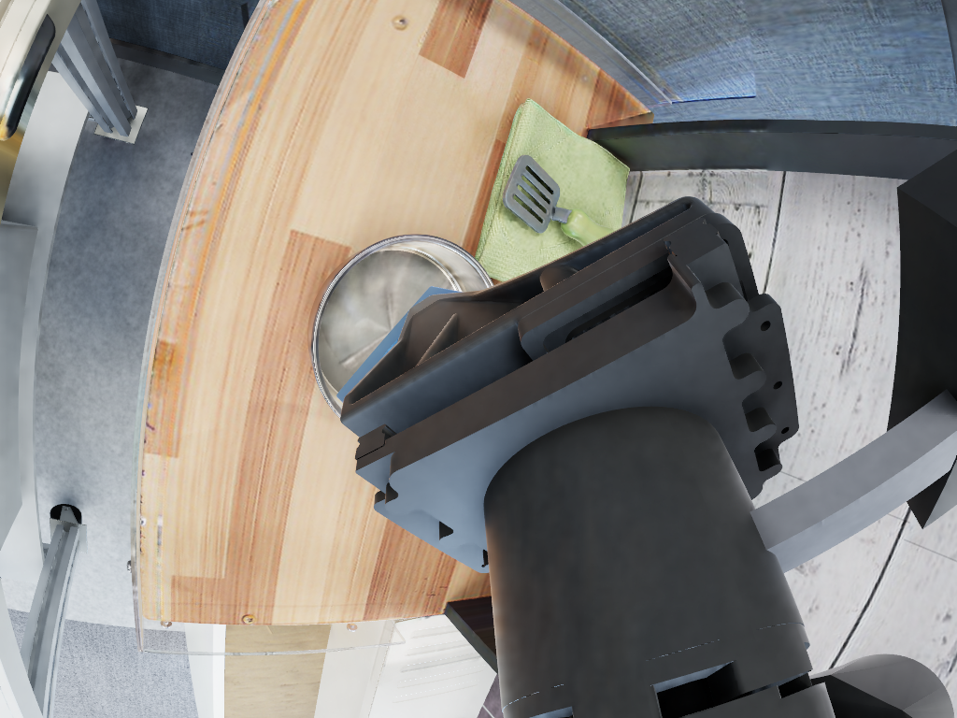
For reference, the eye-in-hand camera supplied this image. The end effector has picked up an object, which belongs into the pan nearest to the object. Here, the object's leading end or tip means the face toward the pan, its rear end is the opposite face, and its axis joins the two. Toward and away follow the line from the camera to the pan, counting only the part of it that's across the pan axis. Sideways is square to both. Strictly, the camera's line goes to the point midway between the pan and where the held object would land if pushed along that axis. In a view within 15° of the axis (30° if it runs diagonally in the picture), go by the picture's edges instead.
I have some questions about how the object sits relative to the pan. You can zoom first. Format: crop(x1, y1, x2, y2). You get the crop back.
crop(170, 150, 590, 570)
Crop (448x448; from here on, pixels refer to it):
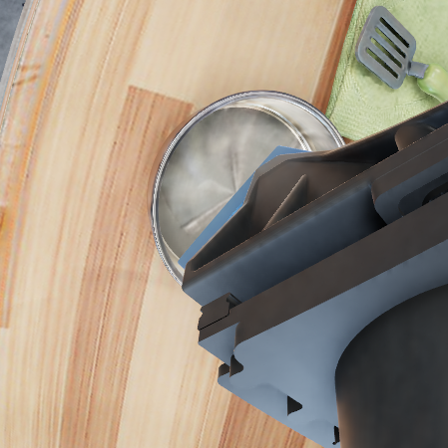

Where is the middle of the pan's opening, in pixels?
(263, 205)

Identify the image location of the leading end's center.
(252, 225)

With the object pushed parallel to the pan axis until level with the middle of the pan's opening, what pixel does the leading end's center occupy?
(234, 216)

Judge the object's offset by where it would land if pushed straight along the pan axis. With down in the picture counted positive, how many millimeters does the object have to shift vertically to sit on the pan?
-9.7 mm

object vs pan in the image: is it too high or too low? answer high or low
low

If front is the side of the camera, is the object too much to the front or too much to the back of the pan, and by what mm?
Too much to the front, 10.0 mm.

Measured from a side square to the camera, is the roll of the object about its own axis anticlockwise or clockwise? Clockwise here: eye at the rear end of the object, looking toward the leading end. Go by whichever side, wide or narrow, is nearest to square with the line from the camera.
Clockwise
